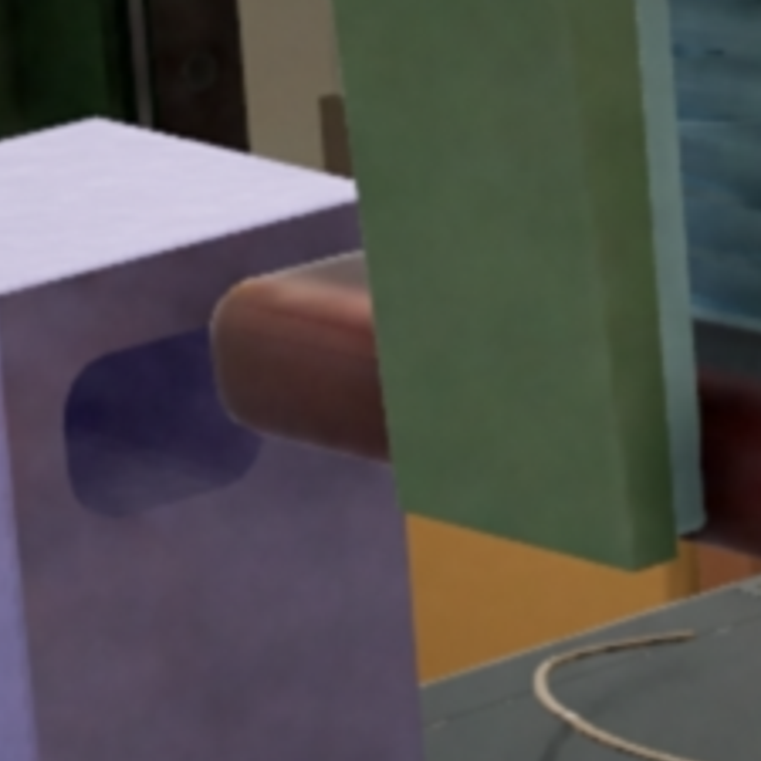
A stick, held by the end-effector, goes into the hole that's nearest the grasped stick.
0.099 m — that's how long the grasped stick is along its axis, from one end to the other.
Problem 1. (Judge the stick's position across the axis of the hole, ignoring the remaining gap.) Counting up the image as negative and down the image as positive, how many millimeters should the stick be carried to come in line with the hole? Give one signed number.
+8.0 mm
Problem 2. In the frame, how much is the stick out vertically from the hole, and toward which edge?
8.0 mm, toward the top edge
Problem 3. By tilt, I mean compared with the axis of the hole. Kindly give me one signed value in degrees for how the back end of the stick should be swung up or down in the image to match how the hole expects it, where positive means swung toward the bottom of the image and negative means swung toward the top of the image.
+2°
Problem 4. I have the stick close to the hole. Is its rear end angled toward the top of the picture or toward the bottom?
Top
